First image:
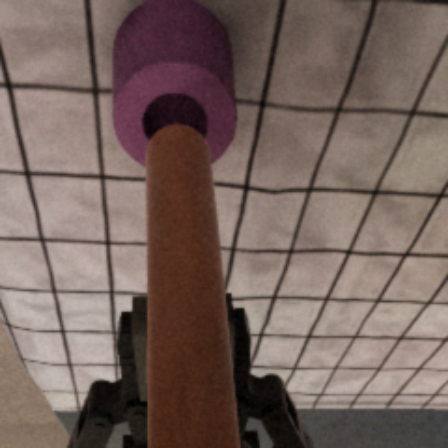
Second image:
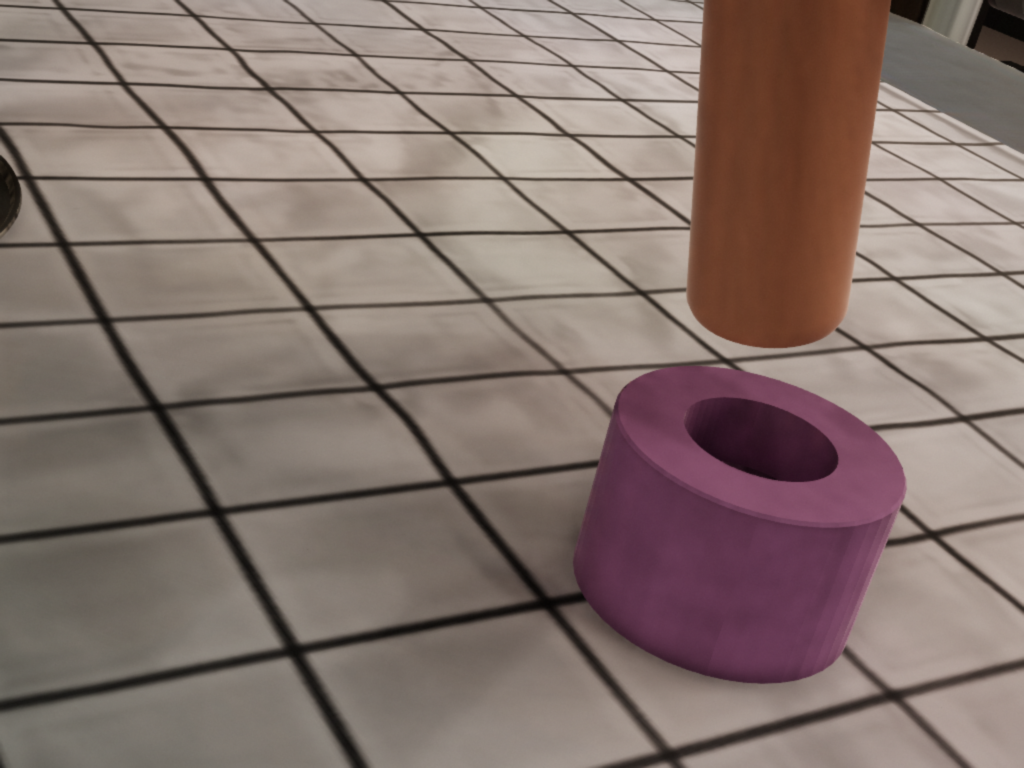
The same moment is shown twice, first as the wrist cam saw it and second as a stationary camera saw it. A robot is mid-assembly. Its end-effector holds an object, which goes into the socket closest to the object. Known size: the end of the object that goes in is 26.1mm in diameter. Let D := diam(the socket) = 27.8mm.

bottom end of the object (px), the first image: [178, 157]
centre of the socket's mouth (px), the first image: [175, 124]
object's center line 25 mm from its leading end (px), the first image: [180, 195]
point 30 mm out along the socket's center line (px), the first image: [177, 183]
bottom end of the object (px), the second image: [765, 308]
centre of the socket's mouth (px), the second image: [760, 437]
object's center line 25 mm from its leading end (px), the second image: [780, 170]
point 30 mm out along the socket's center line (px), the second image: [812, 283]
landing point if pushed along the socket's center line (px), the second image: [722, 442]
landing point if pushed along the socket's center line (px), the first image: [176, 105]
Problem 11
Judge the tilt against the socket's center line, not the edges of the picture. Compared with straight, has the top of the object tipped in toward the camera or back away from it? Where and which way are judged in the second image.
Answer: It has tipped 12 degrees in toward the camera.
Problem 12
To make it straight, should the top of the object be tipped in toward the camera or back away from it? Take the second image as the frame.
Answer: It should be tipped 12 degrees back away from the camera.
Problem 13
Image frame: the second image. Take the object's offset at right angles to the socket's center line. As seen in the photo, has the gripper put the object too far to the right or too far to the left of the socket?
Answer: It has put it too far to the left.
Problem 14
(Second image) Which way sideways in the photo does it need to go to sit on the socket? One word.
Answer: right
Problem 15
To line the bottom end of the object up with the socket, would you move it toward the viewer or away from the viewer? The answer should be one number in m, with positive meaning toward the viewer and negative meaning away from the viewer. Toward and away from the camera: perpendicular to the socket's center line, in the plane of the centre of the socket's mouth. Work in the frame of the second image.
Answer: -0.0062
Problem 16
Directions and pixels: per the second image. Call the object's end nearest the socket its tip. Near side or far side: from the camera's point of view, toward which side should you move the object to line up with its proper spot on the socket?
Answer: Far side
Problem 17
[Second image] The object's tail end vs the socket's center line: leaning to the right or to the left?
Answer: left
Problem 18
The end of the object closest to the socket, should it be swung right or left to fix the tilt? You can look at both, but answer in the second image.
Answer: It should be swung left.
